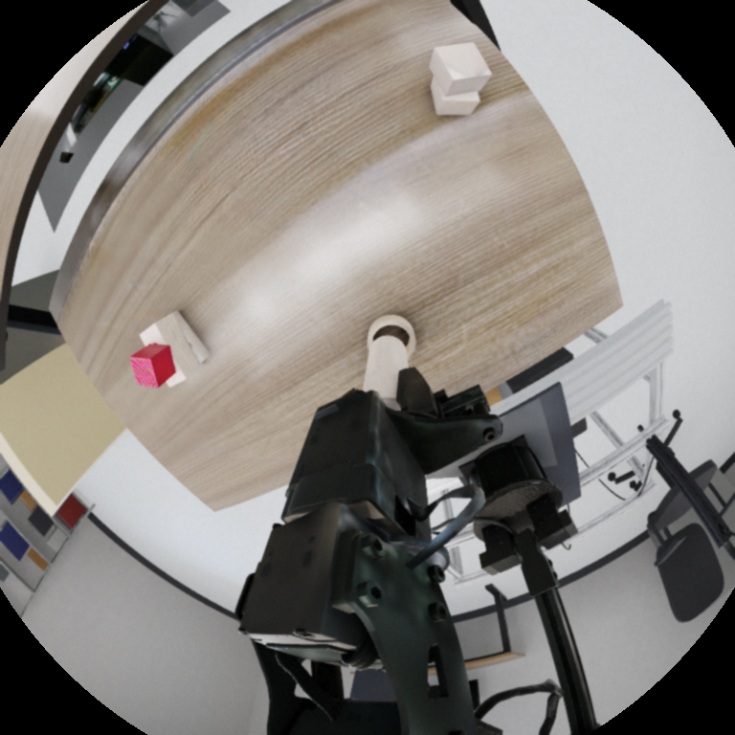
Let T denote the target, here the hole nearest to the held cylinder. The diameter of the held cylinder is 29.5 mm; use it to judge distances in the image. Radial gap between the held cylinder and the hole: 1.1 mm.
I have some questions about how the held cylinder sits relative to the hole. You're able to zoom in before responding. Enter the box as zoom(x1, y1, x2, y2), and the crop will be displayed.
zoom(320, 280, 470, 430)
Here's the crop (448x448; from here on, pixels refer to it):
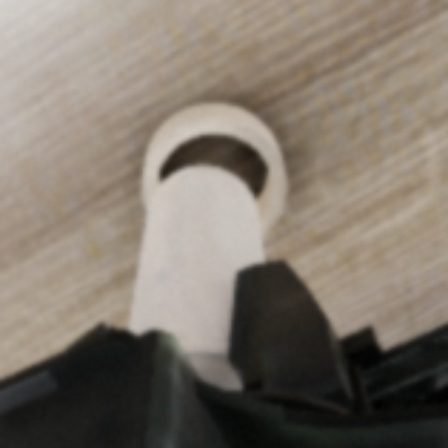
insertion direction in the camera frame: [0.05, -0.44, 0.90]
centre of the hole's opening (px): (214, 189)
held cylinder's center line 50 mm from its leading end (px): (201, 307)
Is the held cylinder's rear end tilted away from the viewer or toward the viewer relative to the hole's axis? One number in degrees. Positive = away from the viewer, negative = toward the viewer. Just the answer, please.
-1
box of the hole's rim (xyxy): [157, 134, 271, 241]
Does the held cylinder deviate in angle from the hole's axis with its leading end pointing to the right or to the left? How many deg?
right, 1°
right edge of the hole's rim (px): (272, 186)
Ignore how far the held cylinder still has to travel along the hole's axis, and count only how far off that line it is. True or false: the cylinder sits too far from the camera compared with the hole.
True
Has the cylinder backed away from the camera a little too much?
Yes
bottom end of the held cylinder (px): (202, 217)
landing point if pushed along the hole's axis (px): (202, 196)
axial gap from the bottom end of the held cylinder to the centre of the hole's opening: 14.6 mm
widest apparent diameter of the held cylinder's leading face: 111 px
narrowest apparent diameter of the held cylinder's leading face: 102 px
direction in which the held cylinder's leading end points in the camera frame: [0.07, -0.43, 0.90]
